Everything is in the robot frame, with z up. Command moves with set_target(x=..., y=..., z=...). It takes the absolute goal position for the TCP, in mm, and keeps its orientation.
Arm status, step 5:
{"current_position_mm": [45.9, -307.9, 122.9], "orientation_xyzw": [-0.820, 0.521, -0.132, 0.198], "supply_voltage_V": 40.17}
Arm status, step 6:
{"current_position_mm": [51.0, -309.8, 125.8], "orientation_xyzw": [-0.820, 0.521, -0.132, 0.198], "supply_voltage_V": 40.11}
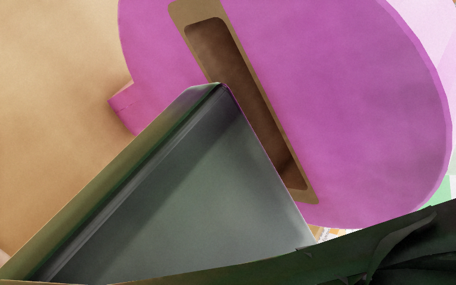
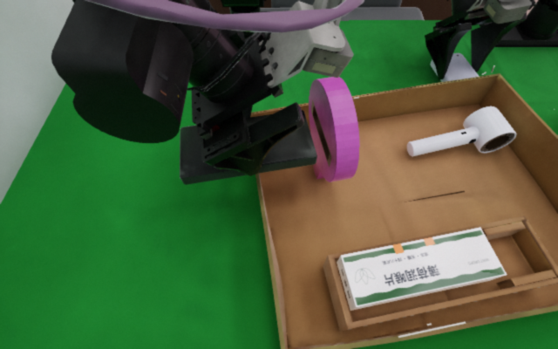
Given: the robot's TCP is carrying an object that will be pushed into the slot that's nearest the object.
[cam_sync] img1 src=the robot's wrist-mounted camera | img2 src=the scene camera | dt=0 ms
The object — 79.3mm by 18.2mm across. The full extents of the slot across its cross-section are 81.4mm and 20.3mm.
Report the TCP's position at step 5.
[45.9, -307.9, 122.9]
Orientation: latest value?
[-0.820, 0.521, -0.132, 0.198]
